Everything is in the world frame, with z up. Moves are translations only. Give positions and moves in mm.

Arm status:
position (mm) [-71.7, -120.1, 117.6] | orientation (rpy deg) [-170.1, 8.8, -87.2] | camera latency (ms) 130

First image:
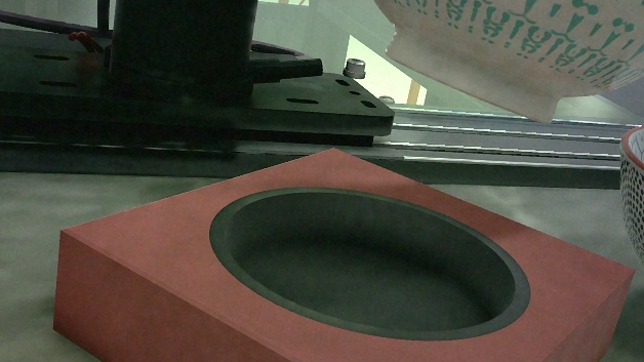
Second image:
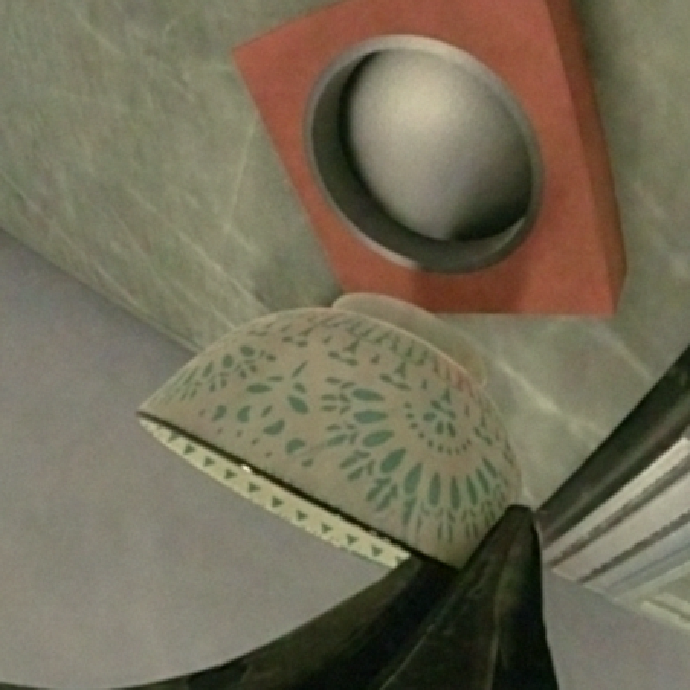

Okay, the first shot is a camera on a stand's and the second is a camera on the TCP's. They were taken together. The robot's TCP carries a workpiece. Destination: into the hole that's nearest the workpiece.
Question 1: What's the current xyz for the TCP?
[-71.7, -120.1, 117.6]

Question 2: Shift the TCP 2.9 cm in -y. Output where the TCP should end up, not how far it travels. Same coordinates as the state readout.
[-71.7, -149.1, 117.6]
